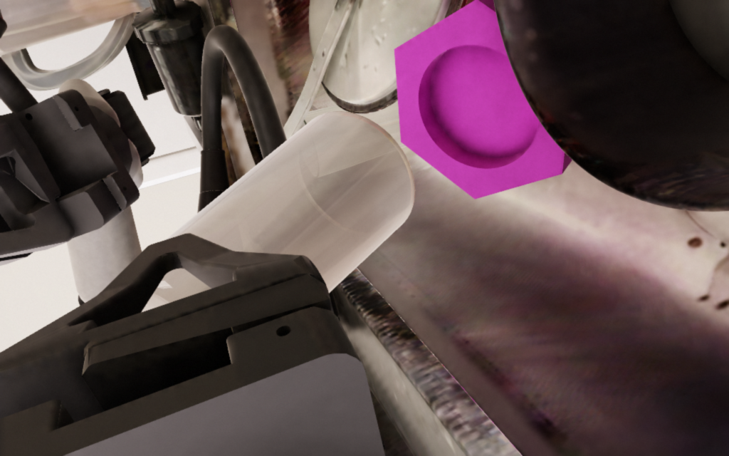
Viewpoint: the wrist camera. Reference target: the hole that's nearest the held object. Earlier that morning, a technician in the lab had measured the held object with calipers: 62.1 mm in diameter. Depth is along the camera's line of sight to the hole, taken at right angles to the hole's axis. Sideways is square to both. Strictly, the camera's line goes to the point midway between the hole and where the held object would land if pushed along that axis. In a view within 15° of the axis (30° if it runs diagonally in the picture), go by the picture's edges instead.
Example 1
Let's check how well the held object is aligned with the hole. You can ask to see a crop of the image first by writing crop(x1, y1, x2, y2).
crop(160, 0, 610, 450)
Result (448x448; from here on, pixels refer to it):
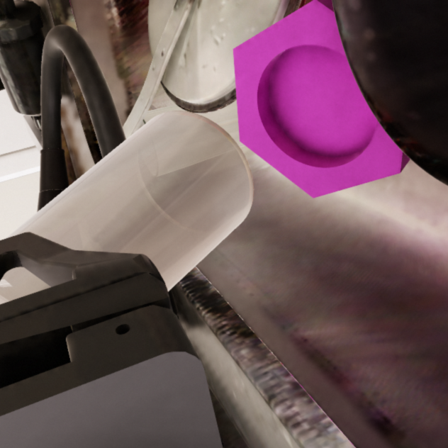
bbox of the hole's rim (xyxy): [257, 44, 377, 167]
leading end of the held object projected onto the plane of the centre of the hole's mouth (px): [273, 110]
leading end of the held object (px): [192, 175]
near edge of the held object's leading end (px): [234, 138]
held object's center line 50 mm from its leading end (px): [129, 231]
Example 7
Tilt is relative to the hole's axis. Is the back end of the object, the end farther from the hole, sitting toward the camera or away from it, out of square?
Toward the camera
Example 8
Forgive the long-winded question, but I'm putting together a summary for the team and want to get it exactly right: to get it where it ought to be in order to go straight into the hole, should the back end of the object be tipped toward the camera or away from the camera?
Away
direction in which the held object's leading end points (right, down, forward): [0.48, -0.51, 0.71]
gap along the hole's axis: 77.6 mm
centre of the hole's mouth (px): [313, 109]
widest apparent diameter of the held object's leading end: 137 px
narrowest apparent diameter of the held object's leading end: 102 px
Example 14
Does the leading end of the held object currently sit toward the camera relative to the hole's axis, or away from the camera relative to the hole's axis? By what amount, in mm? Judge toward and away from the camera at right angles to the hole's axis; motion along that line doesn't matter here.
away, 19.9 mm
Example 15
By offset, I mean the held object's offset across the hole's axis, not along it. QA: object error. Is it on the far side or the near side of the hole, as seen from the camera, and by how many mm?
Far side, 19.9 mm
